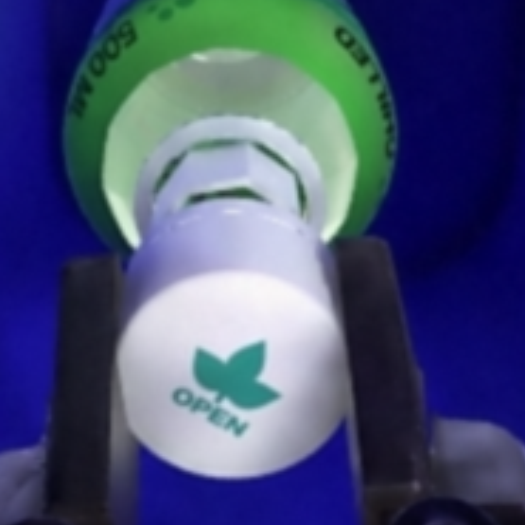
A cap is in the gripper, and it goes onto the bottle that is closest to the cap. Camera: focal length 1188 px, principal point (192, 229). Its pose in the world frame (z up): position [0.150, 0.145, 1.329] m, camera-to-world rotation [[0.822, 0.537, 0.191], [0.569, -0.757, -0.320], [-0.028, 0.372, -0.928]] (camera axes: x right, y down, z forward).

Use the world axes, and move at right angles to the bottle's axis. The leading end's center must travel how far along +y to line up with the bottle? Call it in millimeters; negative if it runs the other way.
-1.7

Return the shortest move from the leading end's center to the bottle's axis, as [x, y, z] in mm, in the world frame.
[0.8, -1.7, 0.0]

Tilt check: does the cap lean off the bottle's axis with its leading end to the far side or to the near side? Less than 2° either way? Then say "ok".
near side

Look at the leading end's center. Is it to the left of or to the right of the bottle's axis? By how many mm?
0.4 mm right

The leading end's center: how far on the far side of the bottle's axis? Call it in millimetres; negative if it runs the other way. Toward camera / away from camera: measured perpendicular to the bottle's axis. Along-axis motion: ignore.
-1.9

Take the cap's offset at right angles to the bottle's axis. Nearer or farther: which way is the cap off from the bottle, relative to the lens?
Nearer

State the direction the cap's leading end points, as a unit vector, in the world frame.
[-0.04, 0.06, -1.00]

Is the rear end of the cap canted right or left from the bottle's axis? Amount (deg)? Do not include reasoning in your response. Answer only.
0°

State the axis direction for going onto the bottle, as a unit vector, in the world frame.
[0.00, 0.00, -1.00]

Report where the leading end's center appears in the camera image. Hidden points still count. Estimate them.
(232, 297)

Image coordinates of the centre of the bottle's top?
(229, 252)

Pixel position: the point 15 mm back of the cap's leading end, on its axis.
(232, 355)

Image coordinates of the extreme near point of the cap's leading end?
(231, 197)

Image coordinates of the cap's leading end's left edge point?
(122, 297)

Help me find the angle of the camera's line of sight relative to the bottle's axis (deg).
23

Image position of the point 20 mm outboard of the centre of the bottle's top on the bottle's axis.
(229, 309)

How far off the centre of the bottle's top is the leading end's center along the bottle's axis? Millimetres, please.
20.2 mm

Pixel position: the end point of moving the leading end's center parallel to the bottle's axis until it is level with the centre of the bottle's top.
(231, 240)
